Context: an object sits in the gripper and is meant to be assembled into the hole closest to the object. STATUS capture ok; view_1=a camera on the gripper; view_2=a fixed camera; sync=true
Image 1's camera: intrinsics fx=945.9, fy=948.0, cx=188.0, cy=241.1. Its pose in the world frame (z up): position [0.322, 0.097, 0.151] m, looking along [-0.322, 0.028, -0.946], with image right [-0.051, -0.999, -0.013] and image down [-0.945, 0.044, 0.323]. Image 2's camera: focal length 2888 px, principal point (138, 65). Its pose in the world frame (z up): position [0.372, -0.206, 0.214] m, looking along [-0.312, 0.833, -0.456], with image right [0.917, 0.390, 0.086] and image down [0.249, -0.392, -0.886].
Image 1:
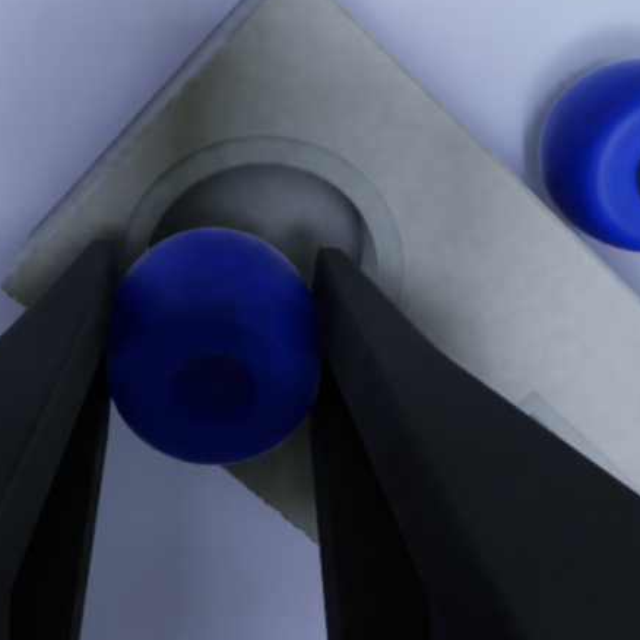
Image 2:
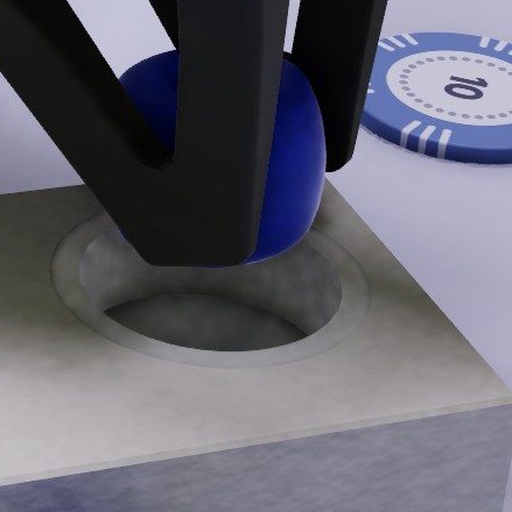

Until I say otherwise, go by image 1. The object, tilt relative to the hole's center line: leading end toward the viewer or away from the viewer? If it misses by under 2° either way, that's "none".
Toward
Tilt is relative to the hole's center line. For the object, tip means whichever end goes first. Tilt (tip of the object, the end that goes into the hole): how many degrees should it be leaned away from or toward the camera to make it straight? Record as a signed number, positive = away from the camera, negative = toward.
8°
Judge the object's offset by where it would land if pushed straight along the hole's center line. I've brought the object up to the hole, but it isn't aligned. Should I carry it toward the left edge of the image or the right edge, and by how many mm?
The right edge, 7.0 mm
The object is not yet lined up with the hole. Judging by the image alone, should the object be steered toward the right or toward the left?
Toward the right
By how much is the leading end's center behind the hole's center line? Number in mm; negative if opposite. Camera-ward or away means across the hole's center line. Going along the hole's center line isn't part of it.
2.0
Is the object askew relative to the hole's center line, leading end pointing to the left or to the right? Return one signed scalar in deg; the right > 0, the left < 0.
1
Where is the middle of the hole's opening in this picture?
(260, 276)
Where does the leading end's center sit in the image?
(212, 302)
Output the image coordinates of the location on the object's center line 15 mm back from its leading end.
(213, 363)
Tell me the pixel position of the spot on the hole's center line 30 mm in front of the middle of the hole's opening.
(276, 372)
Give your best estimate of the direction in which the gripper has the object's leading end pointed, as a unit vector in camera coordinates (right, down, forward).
[0.02, -0.46, 0.89]
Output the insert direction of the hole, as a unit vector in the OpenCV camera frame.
[0.01, -0.32, 0.95]
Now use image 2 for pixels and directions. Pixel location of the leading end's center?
(215, 229)
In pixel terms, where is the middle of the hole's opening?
(210, 279)
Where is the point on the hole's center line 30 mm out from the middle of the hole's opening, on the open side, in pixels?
(234, 68)
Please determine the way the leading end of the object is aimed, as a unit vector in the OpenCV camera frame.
[0.04, 0.92, 0.39]
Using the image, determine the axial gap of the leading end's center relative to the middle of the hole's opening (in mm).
3.0
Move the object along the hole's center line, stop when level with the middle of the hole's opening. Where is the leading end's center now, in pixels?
(213, 249)
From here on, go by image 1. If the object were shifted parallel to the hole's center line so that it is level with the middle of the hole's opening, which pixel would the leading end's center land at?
(212, 294)
